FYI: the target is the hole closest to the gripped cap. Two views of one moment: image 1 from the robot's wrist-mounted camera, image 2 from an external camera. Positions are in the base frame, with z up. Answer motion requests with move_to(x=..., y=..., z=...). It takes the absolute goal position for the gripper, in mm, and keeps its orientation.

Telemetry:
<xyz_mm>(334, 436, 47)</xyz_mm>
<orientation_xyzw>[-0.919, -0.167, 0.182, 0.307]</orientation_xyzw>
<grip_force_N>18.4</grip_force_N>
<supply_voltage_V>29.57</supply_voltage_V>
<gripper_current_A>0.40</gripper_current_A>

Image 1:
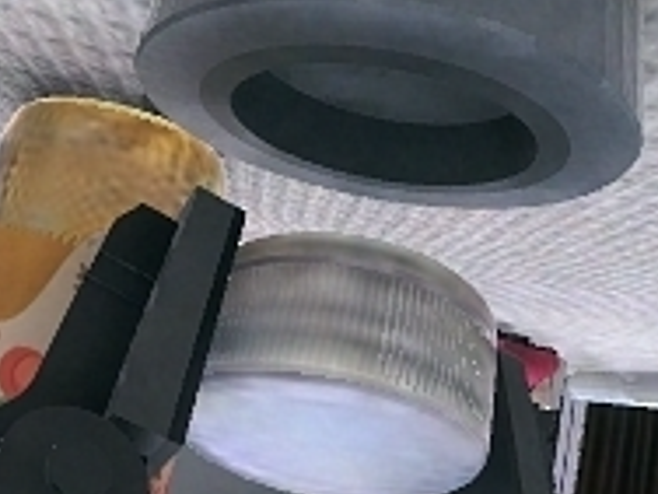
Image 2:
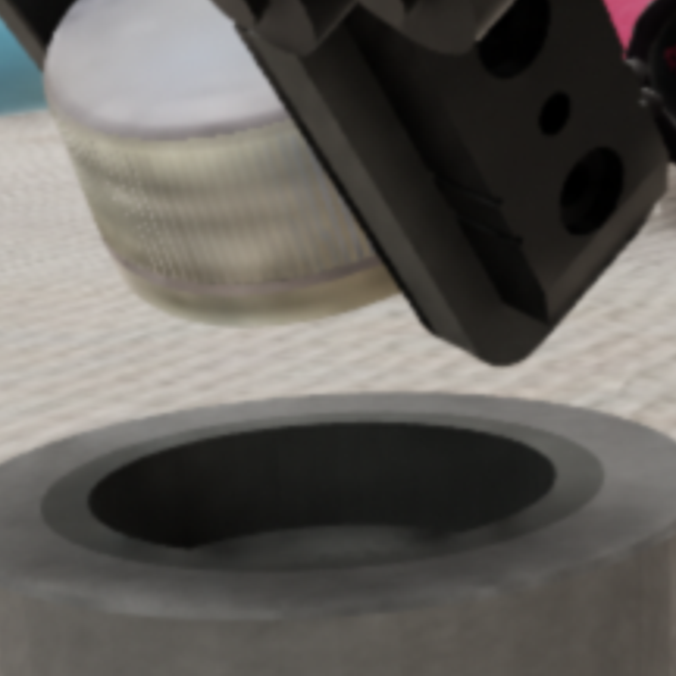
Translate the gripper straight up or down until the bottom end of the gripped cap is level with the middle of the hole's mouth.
move_to(x=334, y=436, z=21)
